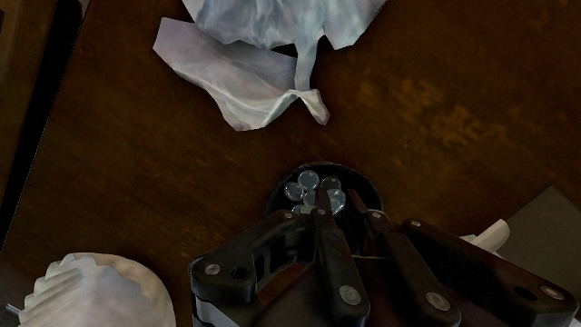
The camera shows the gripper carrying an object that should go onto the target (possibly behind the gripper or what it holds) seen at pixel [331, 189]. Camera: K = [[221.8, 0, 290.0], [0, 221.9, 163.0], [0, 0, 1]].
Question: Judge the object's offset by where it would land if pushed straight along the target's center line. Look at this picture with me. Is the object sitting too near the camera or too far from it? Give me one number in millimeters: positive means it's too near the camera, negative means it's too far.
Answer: +2 mm
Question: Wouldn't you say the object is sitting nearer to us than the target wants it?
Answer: Yes
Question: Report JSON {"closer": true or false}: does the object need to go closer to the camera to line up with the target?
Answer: {"closer": false}
